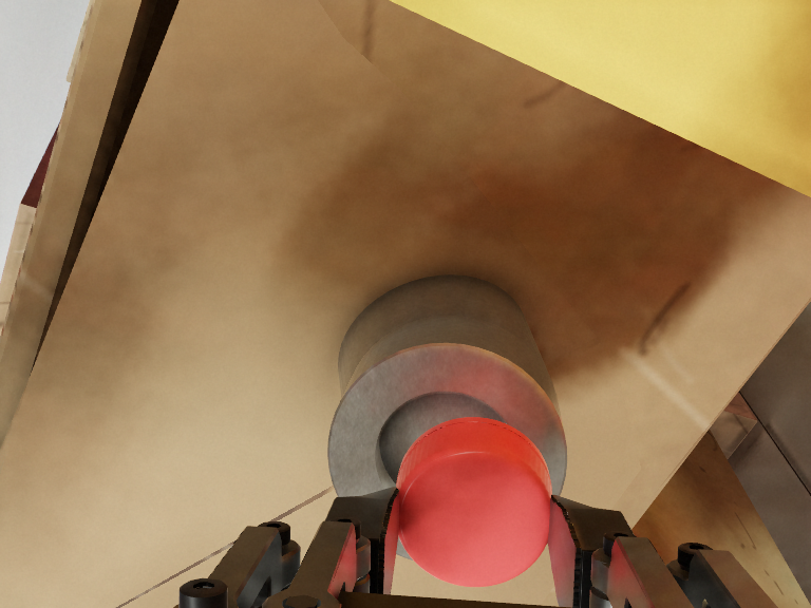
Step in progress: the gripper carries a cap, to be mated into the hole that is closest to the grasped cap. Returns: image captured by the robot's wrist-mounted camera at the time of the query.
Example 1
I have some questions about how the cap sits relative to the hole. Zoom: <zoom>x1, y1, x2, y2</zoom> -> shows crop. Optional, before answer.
<zoom>350, 268, 690, 608</zoom>
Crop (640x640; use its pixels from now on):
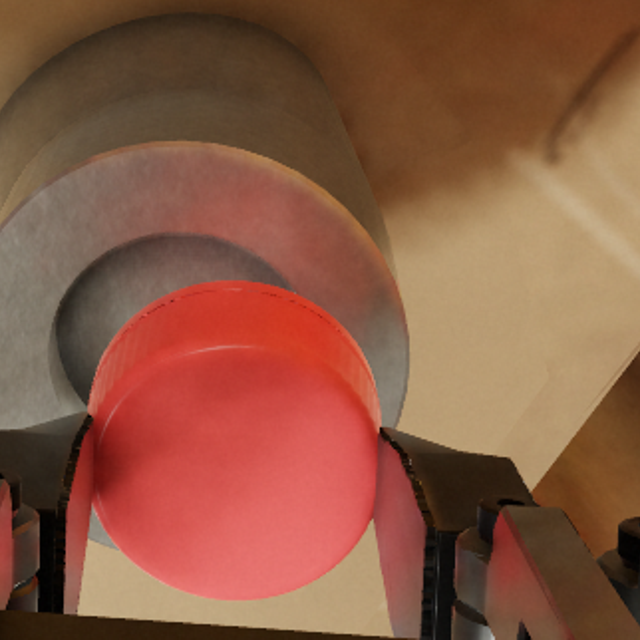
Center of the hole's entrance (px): (181, 359)
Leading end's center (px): (233, 412)
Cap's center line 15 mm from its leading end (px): (232, 466)
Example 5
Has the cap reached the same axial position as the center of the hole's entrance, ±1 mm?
No
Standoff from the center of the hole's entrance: 29.6 mm
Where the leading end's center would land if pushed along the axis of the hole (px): (237, 329)
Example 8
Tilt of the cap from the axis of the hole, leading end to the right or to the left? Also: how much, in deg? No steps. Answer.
Left, 1°
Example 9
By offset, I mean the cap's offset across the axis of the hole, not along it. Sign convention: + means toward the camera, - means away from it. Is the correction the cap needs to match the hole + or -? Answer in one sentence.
The correction is -.
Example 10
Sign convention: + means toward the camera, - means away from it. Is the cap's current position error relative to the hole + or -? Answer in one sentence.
The error is +.
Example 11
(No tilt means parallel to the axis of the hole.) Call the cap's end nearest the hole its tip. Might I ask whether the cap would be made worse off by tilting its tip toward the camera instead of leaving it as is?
Yes
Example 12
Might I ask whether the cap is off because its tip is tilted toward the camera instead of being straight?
Yes
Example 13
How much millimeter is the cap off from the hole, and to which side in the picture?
8.2 mm to the right
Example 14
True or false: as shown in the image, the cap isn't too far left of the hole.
True
